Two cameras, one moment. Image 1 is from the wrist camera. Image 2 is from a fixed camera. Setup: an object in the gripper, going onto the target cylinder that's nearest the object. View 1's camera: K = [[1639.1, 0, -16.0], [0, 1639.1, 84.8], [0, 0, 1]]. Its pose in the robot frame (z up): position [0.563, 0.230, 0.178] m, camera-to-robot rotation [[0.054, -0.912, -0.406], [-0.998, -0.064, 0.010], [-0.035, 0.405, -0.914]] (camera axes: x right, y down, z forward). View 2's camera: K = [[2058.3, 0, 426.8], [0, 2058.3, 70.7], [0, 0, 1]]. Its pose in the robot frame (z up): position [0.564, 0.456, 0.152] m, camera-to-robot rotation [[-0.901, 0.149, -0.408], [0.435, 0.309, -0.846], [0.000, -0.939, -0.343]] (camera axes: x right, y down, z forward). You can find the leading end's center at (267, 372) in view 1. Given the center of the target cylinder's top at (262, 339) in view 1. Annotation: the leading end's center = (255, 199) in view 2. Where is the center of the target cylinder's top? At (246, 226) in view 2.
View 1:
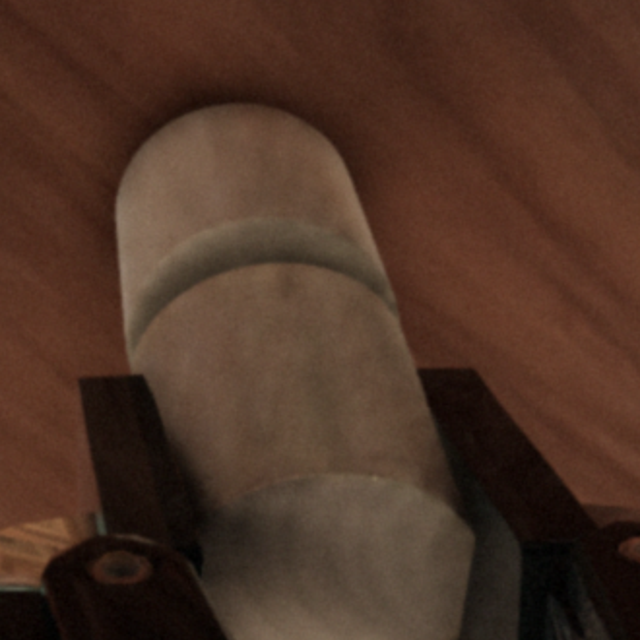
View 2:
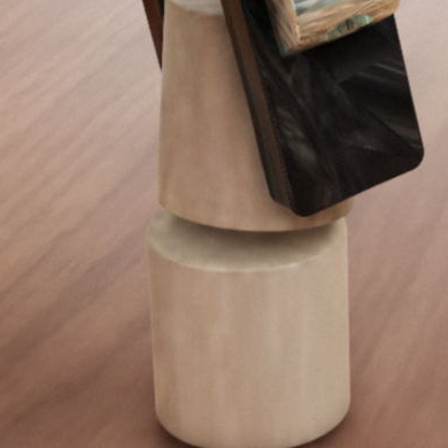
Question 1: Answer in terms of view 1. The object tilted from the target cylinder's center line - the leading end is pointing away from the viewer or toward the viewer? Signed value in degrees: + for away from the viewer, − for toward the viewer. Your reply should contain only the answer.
-6
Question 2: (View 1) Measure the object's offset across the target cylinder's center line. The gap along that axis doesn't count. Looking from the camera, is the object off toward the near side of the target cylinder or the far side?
Far side
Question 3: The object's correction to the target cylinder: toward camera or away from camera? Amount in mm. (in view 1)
Toward camera, 1.6 mm.
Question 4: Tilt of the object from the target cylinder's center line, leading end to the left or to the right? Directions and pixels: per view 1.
Left
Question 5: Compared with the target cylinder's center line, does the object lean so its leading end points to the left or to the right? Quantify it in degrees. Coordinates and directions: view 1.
2° left
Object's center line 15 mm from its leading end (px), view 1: (294, 473)
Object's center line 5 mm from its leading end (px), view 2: (257, 166)
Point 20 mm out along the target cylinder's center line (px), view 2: (242, 96)
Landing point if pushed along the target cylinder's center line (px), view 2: (256, 223)
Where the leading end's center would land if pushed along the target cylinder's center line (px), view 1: (263, 352)
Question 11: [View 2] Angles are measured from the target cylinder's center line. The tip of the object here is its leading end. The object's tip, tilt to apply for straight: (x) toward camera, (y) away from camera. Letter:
y
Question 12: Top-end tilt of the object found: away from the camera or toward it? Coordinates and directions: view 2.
The top end is tilted 5° away from the camera.
